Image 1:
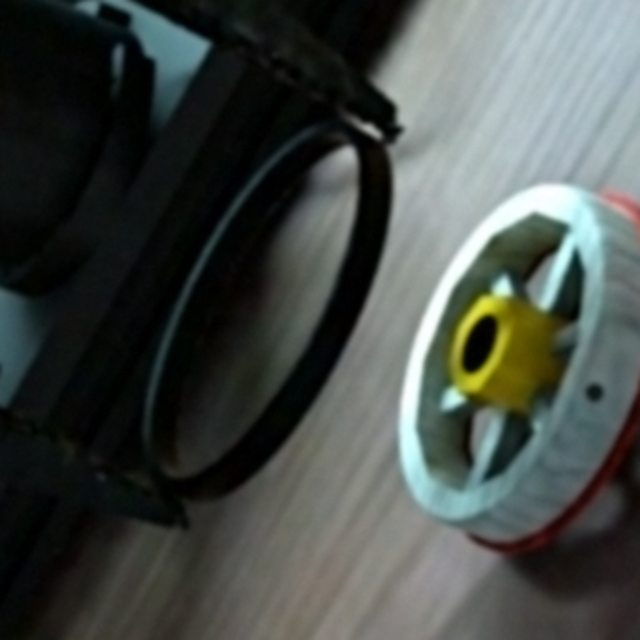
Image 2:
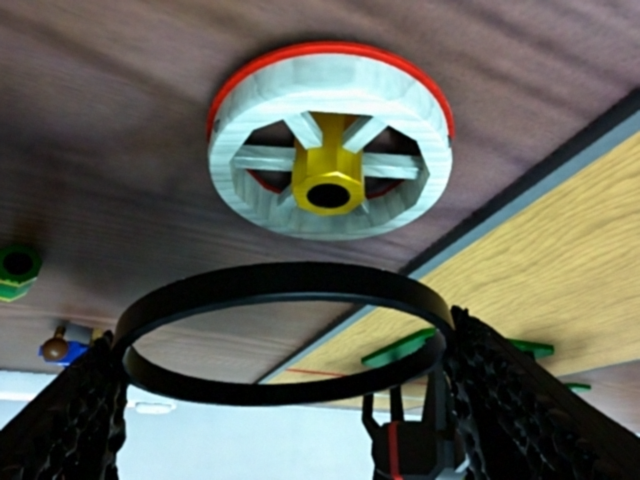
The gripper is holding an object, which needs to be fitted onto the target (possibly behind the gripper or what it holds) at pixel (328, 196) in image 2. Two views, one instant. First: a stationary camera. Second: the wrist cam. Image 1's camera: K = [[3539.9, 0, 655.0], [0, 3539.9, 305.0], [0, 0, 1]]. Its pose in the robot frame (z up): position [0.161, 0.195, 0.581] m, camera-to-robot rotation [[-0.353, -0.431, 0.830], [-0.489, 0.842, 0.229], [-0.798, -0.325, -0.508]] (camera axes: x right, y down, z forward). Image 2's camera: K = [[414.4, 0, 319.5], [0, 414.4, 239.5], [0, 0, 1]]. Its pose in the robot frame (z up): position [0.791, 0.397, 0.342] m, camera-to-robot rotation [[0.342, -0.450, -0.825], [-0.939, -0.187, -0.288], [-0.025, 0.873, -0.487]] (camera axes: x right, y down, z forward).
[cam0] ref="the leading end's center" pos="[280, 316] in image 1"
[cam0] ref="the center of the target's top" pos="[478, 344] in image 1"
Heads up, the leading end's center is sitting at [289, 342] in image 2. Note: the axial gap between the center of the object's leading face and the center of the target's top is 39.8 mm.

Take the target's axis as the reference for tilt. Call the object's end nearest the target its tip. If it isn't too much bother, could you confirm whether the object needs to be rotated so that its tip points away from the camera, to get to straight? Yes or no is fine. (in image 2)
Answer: No

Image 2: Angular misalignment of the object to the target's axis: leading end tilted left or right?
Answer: Left

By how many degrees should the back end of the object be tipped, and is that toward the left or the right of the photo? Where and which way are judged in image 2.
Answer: 5°, toward the left.
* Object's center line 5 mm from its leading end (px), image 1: [255, 304]
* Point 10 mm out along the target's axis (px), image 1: [433, 326]
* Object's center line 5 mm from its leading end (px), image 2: [289, 364]
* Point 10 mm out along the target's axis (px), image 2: [327, 227]
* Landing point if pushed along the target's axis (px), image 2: [297, 198]
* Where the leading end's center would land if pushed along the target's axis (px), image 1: [466, 387]

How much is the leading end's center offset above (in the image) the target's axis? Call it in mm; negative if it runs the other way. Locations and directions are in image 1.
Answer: -8.2
